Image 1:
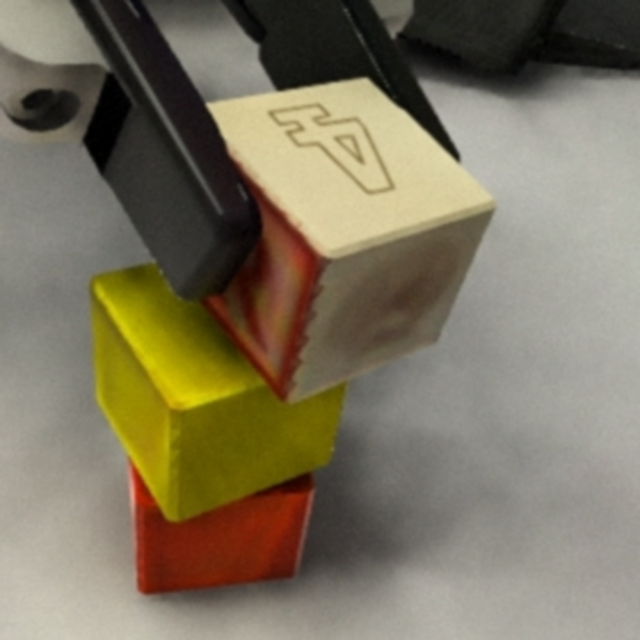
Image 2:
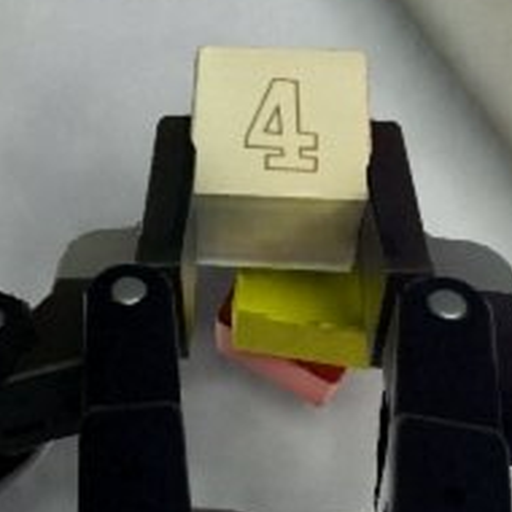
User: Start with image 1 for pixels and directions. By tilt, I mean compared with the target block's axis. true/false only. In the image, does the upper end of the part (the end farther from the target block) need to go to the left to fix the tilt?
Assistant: true
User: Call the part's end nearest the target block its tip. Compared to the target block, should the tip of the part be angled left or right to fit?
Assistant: Right.
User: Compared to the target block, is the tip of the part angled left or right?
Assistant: Left.
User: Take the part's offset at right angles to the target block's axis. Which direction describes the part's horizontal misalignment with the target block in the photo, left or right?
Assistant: Right
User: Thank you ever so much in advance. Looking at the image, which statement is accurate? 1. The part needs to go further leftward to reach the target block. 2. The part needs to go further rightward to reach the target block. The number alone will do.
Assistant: 1
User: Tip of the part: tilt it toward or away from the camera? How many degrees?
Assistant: Toward, 4°
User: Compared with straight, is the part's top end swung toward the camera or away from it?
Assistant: The top end is swung toward the camera.
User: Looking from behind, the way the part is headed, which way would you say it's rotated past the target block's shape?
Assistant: Counterclockwise.
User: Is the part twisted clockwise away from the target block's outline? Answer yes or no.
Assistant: No
